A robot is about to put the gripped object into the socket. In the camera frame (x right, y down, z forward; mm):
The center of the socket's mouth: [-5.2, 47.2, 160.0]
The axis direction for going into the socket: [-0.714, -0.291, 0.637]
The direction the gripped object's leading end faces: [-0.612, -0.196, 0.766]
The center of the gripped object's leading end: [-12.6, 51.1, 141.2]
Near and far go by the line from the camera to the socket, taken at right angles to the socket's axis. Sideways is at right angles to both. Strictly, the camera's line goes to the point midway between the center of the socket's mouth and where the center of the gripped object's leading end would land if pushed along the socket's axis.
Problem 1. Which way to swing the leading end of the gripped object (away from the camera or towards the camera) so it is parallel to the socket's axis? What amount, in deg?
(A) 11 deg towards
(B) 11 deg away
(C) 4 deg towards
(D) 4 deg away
A
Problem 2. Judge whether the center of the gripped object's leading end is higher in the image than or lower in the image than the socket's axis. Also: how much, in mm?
Lower, 12.5 mm
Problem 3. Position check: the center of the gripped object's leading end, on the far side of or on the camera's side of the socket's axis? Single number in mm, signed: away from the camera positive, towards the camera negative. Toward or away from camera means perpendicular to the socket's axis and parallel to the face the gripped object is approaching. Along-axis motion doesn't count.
-14.2
